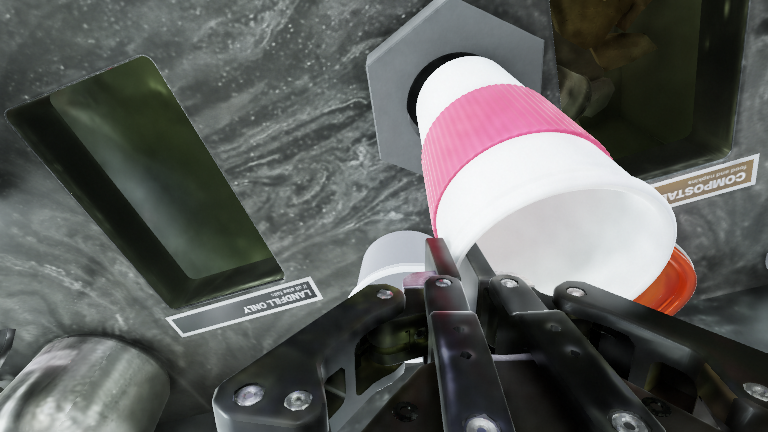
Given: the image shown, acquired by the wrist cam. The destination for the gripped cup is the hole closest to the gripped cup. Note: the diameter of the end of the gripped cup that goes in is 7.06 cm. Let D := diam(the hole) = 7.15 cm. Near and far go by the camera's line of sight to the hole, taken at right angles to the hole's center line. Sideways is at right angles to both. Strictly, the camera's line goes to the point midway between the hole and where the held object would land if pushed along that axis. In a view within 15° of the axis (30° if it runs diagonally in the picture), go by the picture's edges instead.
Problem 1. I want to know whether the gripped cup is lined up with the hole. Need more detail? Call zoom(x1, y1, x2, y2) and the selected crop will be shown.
zoom(340, 0, 690, 350)
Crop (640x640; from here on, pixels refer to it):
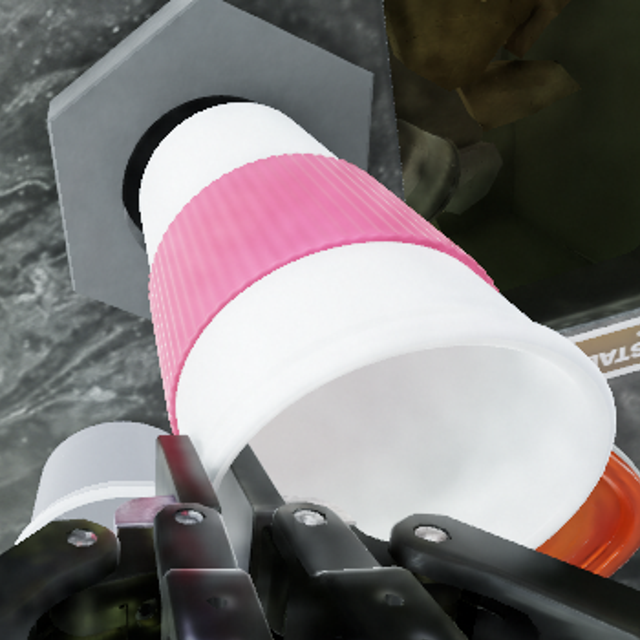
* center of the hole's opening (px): (212, 191)
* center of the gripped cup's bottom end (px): (225, 190)
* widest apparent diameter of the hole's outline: 189 px
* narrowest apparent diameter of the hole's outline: 171 px
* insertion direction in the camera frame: [-0.01, -0.53, 0.85]
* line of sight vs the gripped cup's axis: 28°
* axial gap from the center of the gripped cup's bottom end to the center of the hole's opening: 9.2 mm
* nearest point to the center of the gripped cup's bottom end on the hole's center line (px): (215, 198)
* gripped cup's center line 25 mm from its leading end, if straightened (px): (238, 211)
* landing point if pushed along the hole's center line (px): (221, 184)

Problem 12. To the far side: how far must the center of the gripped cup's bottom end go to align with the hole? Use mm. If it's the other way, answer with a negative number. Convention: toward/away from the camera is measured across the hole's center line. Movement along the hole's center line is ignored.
0.3

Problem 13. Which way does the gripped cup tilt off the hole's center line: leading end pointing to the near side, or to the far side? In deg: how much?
9° to the near side

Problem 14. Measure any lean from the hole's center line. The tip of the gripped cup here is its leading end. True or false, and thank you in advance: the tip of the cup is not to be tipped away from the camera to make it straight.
False

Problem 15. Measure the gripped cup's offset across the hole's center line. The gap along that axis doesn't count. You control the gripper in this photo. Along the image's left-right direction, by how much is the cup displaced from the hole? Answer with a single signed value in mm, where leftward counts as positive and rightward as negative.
-4.5 mm
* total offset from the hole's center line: 4.6 mm
